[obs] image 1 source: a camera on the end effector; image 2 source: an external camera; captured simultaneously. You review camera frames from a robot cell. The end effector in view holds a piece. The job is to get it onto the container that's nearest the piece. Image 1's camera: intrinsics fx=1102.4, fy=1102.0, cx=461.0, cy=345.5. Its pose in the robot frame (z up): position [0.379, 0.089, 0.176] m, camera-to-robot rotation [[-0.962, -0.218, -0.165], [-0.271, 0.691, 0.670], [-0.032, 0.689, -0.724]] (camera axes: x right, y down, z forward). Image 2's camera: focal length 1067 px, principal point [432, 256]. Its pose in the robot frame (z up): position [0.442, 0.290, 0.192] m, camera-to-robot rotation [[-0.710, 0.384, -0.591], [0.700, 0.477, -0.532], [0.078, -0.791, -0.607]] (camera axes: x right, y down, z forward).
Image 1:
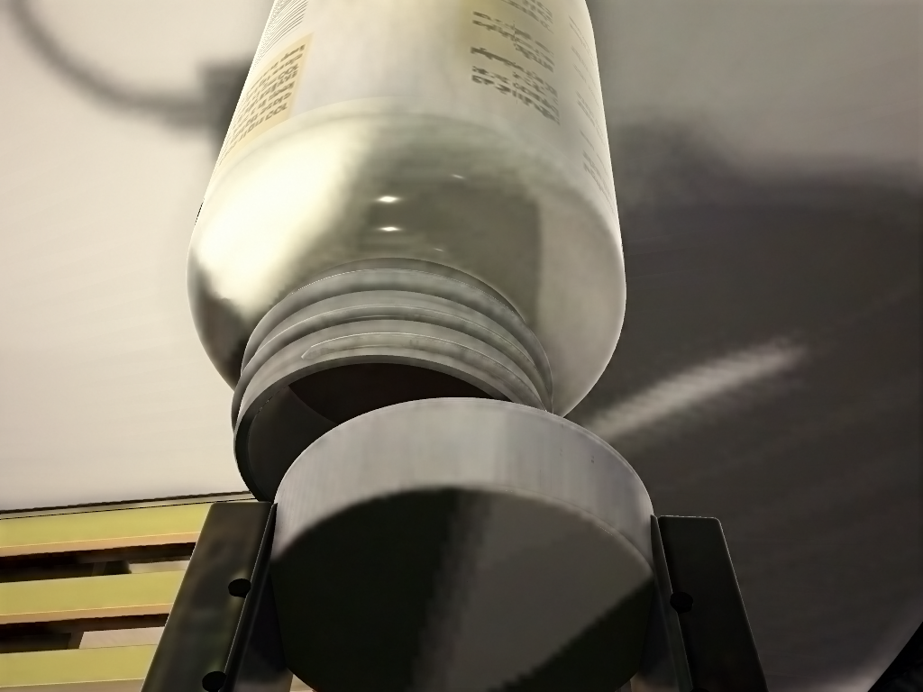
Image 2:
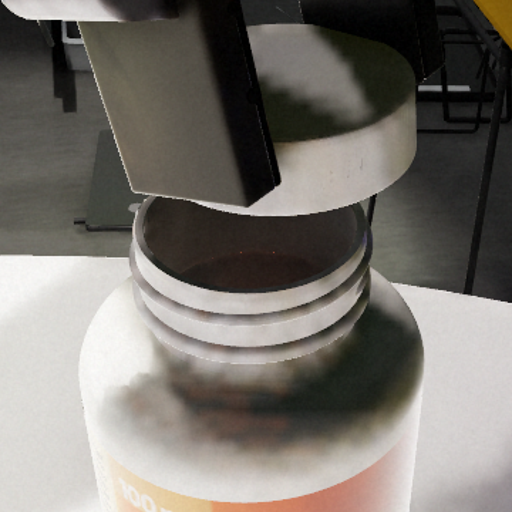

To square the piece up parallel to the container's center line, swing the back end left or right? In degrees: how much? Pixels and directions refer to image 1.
0.0°

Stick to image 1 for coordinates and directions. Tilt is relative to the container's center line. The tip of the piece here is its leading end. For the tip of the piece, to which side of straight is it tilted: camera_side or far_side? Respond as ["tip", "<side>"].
["tip", "far_side"]
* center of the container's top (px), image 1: [388, 464]
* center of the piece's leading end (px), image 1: [462, 535]
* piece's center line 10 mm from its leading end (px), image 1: [460, 614]
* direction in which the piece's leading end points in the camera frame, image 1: [0.03, -0.64, 0.77]
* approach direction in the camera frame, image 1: [0.03, -0.69, 0.72]
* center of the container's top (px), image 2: [250, 221]
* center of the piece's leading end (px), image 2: [284, 144]
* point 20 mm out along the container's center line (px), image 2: [246, 104]
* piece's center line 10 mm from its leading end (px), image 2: [280, 84]
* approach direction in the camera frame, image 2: [-0.08, 0.79, 0.61]
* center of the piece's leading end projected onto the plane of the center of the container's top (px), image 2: [285, 195]
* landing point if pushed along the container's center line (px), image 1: [465, 467]
